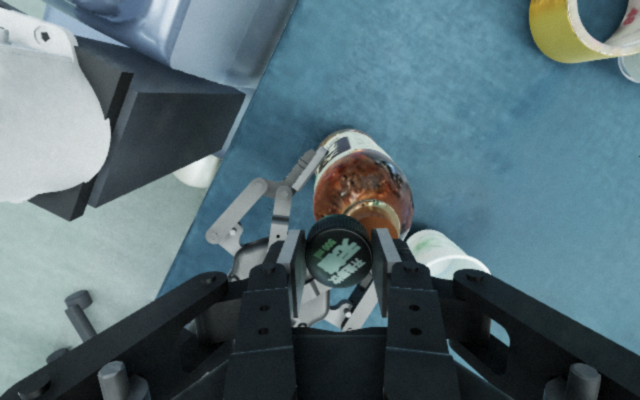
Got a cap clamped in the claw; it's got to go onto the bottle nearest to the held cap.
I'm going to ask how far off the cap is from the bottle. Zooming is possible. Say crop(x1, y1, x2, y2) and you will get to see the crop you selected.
crop(230, 150, 420, 340)
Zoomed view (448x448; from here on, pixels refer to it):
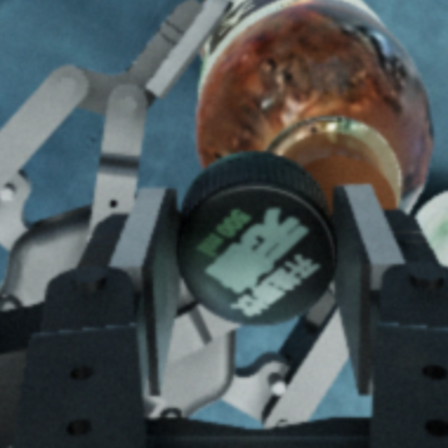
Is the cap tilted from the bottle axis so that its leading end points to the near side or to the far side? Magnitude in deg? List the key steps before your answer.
Leading end at (254, 221)
10 mm back along its center line: (254, 242)
If it were straight, that would be at (254, 242)
The difference has a component of 0.2 px to the far side
At about 4.75 px/mm, that's 0.2 / 4.75 = 0.0 mm
Its back end leans asin(0.0 / 10) = 0° that way
Answer: 0 degrees
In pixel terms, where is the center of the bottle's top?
(336, 213)
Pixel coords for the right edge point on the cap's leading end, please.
(330, 212)
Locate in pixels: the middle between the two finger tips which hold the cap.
(255, 247)
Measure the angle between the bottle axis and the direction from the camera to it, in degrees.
24 degrees
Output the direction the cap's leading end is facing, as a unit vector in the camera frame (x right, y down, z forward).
[0.05, -0.29, 0.96]
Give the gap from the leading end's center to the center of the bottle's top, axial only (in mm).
3.7 mm
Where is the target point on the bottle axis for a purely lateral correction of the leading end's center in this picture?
(337, 220)
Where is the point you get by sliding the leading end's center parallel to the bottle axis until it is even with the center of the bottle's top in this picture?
(254, 214)
